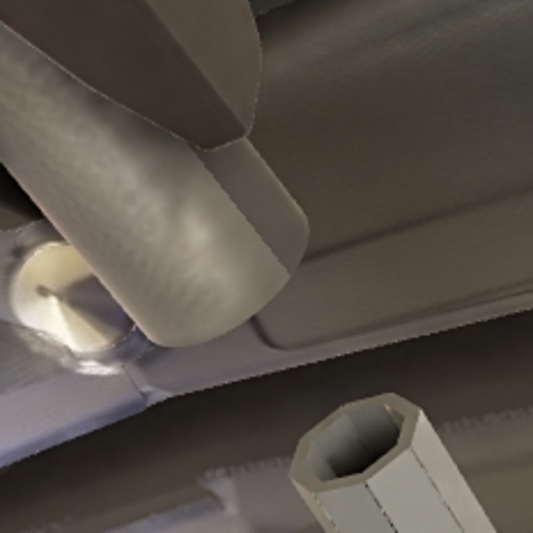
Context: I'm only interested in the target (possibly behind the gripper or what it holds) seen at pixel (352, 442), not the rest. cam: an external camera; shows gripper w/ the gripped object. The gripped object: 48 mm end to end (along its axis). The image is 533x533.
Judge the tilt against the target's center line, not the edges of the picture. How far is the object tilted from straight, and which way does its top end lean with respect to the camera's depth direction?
6 degrees, top end toward the camera
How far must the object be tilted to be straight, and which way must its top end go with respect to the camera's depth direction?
6 degrees, top end away from the camera
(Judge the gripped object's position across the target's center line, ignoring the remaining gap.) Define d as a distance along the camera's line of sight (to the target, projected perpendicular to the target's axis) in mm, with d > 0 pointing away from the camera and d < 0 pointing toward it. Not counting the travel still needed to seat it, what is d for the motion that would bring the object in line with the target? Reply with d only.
-5.0
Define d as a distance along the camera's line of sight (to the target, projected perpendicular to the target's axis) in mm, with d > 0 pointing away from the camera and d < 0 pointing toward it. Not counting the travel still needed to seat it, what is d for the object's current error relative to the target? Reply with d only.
5.0
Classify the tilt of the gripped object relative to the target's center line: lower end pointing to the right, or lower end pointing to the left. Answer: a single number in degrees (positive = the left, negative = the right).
-5
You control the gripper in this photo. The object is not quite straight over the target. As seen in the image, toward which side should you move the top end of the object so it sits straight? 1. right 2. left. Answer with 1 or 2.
1
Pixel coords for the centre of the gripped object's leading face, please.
(222, 272)
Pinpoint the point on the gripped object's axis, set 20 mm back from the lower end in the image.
(89, 105)
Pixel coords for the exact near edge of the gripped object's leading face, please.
(251, 316)
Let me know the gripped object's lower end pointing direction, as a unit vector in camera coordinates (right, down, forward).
[0.61, 0.65, 0.46]
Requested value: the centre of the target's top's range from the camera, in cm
14.7 cm
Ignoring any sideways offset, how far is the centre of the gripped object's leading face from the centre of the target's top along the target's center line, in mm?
18.4 mm
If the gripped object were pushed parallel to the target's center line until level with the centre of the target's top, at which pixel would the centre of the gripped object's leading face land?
(322, 426)
